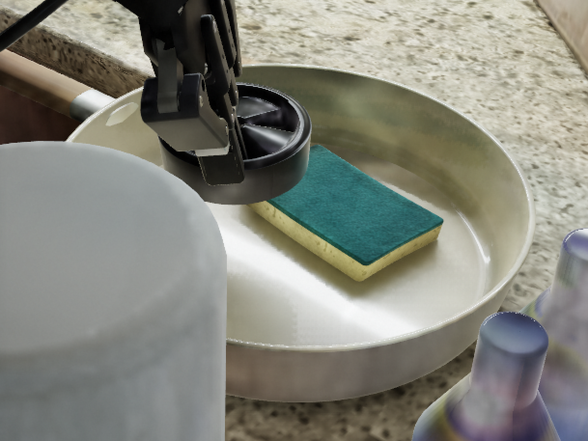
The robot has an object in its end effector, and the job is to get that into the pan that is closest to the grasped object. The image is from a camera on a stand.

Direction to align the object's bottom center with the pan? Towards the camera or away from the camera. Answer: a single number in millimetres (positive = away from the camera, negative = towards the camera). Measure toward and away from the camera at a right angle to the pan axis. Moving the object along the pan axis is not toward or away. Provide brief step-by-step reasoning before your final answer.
Bottom at (235,159), pan at (296,181)
Gap along the axis ≈ 10.9 mm
Pushed straight in, it lands at (235,175)
Its miss has a component of 3.4 px away from the camera
Scale that way ≈ 0.97 px/mm
Offset = 3.4 / 0.97 = 3.5 mm
Answer: -3.5

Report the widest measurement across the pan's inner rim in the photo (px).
477

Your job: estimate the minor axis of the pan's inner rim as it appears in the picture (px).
278

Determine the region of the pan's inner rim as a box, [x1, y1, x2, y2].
[52, 65, 529, 344]

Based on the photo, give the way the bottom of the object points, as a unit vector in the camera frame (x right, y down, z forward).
[-0.06, 0.81, 0.59]

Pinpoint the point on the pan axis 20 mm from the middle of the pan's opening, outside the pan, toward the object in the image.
(298,153)

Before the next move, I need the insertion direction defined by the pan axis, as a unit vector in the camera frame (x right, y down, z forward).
[-0.09, 0.82, 0.57]
